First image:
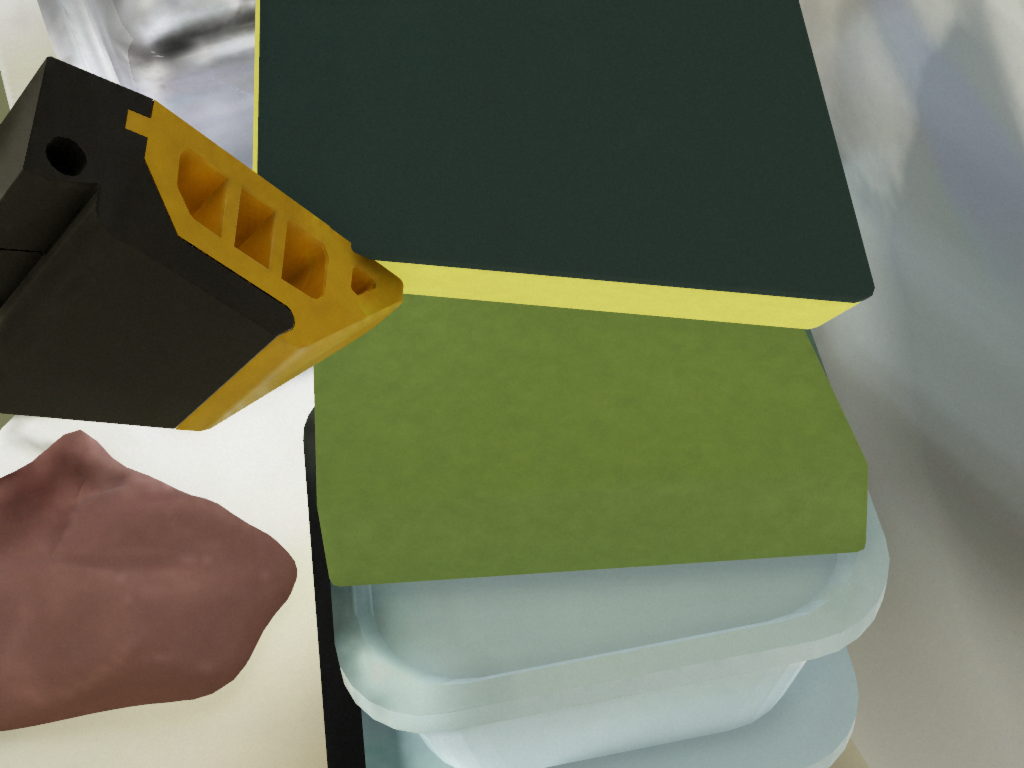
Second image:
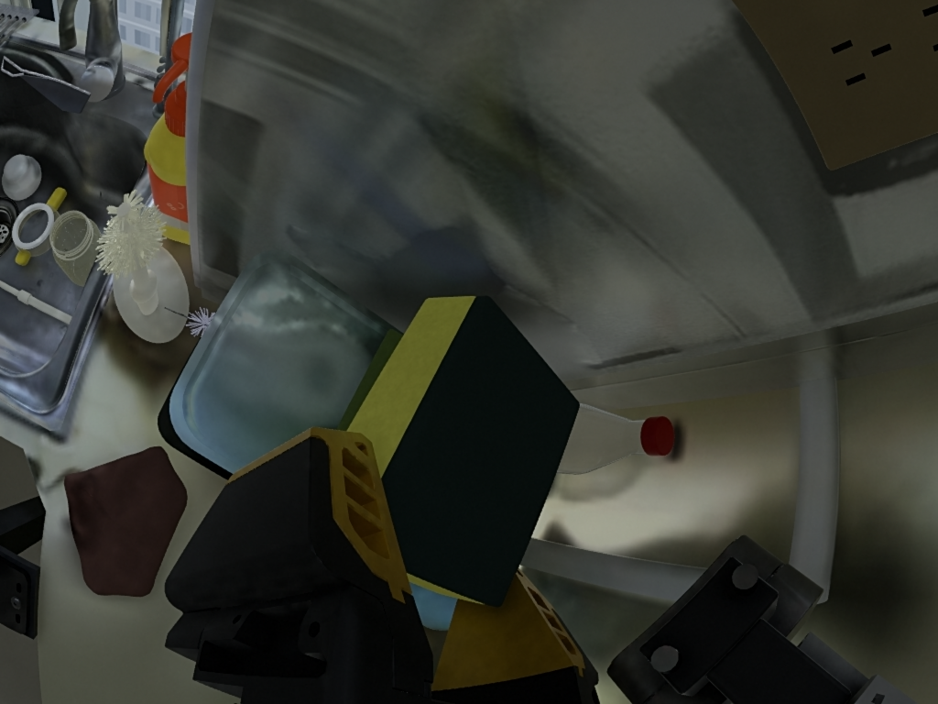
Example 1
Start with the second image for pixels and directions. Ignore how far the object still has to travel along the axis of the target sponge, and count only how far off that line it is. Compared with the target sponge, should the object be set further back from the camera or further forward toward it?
Further back

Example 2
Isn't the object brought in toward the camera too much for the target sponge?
Yes

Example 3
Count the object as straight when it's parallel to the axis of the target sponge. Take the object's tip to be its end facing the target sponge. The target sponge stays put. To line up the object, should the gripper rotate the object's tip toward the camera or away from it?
Rotate the tip 14° away from the camera.
